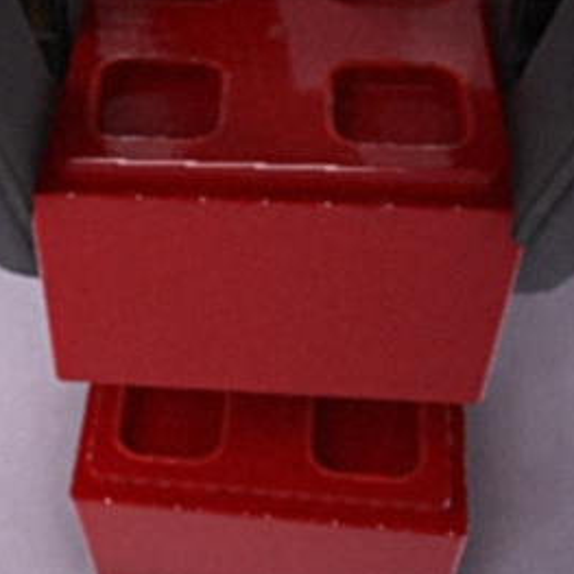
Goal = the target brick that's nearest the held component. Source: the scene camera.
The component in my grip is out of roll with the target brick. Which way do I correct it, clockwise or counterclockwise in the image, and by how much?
Clockwise, by 3°.
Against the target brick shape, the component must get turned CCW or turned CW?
CW
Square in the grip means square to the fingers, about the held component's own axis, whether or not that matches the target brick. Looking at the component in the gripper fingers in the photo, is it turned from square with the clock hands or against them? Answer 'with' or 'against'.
against
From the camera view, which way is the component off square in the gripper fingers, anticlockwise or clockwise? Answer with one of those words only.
anticlockwise
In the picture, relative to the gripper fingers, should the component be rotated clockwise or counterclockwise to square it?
It should be rotated clockwise.
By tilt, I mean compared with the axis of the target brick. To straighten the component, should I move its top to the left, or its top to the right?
Top to the left
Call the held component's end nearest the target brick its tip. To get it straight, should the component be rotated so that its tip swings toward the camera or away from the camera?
Away from the camera
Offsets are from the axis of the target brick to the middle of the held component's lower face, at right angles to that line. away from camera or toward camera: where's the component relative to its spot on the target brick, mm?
away from camera, 4.7 mm
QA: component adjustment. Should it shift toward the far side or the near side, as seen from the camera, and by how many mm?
Near side, 4.7 mm
